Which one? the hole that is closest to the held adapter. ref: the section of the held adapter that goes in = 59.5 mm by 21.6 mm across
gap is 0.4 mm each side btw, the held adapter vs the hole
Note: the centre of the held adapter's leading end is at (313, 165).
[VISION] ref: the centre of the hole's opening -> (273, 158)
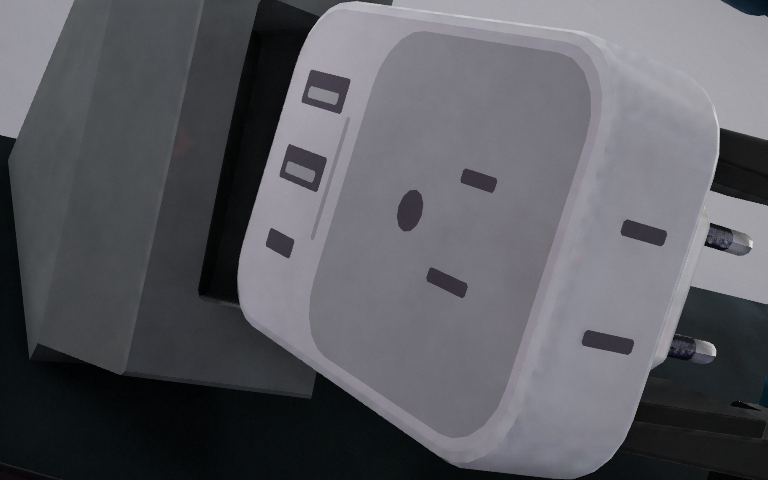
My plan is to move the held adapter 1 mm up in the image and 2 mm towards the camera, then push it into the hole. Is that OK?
No. That move goes the wrong way. Tilt the held adapter's rear end 8.5° up in the image and 7.5° away from the camera, pivoting on its leading end. Move the held adapter 1 mm up in the image and 2 mm away from the camera. Then slide it straight in.
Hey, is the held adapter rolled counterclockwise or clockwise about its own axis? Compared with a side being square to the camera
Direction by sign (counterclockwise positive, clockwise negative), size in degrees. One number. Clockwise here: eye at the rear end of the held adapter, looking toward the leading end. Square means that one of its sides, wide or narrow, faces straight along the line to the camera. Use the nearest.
5.2
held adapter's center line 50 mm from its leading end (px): (466, 225)
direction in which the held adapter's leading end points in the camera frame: [-0.51, -0.23, 0.83]
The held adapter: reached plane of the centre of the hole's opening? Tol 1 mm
no
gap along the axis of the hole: 16 mm
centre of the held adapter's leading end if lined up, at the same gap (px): (321, 161)
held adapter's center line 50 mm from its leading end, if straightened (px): (505, 179)
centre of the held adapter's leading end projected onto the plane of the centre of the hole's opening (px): (266, 162)
